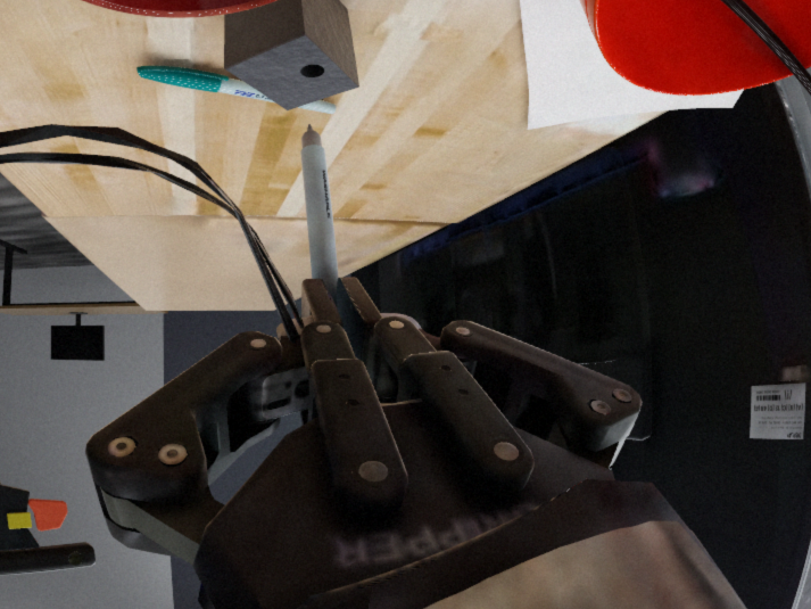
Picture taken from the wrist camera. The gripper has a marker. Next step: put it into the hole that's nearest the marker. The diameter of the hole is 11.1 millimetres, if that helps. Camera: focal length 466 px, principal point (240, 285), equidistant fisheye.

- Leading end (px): (309, 124)
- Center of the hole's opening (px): (312, 71)
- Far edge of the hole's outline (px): (313, 77)
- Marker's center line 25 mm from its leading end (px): (315, 172)
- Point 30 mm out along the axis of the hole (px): (317, 127)
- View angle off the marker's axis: 53°
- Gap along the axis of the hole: 27.1 mm
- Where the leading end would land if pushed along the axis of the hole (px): (305, 74)

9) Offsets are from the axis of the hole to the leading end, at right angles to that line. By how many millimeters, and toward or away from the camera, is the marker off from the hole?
2.2 mm away from the camera.

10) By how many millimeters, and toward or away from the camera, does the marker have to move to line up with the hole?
2.2 mm toward the camera.

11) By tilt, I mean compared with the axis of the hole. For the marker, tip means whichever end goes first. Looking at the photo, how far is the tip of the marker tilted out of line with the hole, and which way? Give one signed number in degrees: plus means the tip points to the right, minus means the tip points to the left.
-2°

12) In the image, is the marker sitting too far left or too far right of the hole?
Left

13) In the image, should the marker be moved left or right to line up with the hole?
Right

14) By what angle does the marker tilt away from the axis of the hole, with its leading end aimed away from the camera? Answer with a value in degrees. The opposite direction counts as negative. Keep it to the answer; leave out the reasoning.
10

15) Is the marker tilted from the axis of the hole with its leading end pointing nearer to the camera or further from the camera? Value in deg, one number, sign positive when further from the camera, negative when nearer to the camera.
10
